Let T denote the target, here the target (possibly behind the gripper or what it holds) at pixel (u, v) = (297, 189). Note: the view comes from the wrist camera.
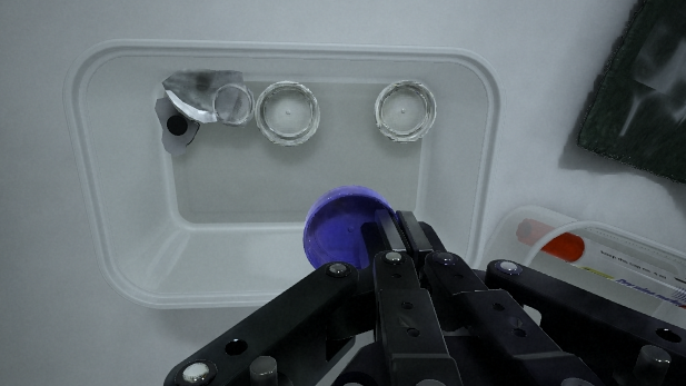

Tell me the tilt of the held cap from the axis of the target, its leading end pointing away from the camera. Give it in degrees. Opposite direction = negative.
0.8
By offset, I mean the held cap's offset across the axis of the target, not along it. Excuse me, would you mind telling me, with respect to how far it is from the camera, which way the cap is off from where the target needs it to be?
Too far from the camera
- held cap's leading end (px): x=350, y=228
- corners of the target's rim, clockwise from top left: x=59, y=45, x=508, y=56, x=470, y=294, x=113, y=306
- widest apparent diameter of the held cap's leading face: 92 px
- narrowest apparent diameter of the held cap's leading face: 83 px
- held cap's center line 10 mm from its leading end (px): x=352, y=238
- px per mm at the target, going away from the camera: 2.2
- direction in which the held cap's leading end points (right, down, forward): [-0.07, -0.33, 0.94]
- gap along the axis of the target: 5 mm
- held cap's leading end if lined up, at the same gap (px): x=297, y=194
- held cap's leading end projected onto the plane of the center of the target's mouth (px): x=349, y=222
